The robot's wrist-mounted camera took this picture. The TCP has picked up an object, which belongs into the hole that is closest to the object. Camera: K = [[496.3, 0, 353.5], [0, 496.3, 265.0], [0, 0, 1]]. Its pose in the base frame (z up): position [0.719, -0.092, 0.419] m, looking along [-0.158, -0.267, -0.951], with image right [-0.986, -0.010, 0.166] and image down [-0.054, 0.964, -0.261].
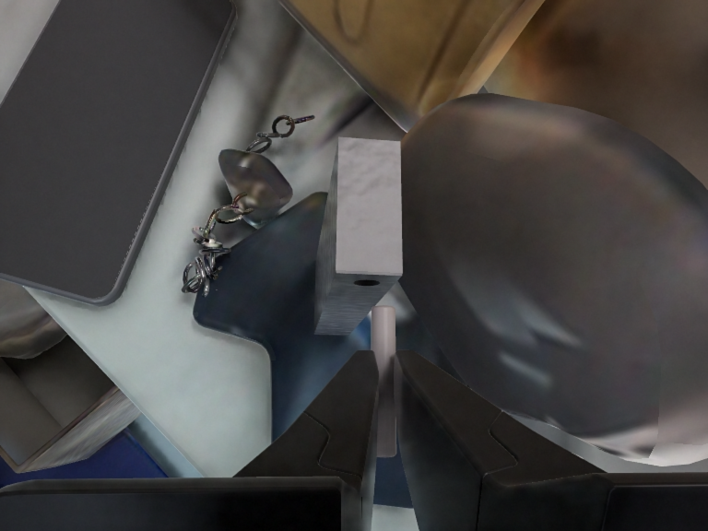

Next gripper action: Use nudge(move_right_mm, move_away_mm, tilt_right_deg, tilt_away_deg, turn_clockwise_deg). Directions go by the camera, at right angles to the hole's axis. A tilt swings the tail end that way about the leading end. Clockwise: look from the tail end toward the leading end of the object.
nudge(-3.8, -2.2, 0, -4, 0)

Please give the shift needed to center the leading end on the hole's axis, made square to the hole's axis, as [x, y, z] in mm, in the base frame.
[4.2, 0.0, 1.3]

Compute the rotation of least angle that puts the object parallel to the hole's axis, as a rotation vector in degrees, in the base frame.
[4, 0, -1]

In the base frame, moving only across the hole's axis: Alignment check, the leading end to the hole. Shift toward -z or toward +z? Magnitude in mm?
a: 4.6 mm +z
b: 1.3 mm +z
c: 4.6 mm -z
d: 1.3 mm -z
b

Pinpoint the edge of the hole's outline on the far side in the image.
x=366, y=286

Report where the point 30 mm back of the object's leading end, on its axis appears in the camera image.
x=383, y=442

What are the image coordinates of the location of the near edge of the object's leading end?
x=383, y=305

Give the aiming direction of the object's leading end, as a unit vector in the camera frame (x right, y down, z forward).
[0.01, -0.98, 0.19]

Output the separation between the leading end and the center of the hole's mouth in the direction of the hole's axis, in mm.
5.1 mm

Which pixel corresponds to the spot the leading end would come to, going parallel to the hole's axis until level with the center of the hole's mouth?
x=383, y=285

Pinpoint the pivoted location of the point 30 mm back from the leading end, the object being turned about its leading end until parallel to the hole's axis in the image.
x=384, y=443
